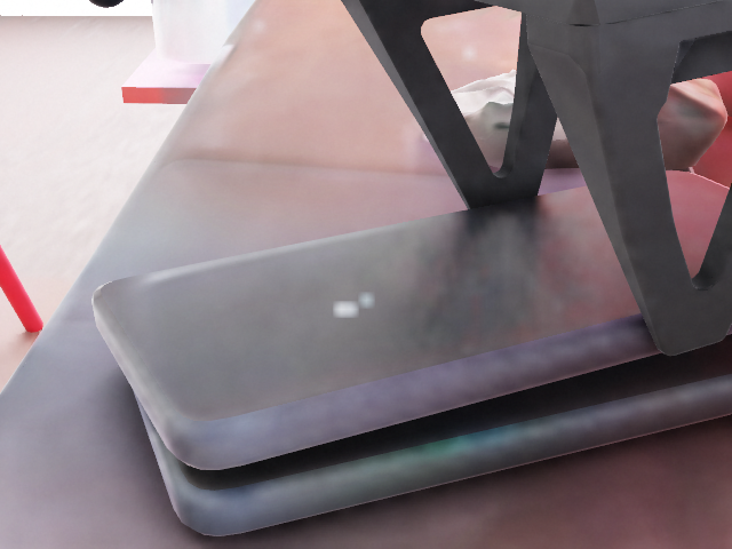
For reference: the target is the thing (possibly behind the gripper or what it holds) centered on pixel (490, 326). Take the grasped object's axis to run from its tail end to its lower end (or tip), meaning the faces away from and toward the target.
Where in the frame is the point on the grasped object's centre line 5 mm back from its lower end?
(475, 291)
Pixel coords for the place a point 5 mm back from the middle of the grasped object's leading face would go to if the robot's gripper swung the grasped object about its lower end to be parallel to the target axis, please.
(477, 292)
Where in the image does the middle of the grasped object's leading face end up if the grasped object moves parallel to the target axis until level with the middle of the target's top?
(475, 338)
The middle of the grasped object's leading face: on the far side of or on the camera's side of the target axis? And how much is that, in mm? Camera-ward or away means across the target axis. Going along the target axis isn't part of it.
camera's side, 6.0 mm
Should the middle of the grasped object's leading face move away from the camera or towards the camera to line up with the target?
away
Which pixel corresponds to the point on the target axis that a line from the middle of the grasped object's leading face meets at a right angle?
(491, 299)
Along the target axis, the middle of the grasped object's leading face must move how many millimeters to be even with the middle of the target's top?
7.5 mm
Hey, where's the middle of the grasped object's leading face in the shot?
(476, 311)
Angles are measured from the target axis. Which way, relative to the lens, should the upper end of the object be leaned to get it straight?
Toward the lens
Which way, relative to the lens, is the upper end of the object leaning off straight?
Away from the lens
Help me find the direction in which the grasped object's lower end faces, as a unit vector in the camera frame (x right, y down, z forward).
[0.08, 0.92, 0.38]
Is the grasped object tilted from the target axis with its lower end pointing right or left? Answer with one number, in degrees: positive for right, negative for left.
4
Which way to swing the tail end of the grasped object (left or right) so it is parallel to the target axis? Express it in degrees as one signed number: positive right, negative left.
4
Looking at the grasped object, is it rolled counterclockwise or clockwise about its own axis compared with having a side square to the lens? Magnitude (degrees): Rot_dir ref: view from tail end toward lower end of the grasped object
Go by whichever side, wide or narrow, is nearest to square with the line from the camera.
counterclockwise, 23°
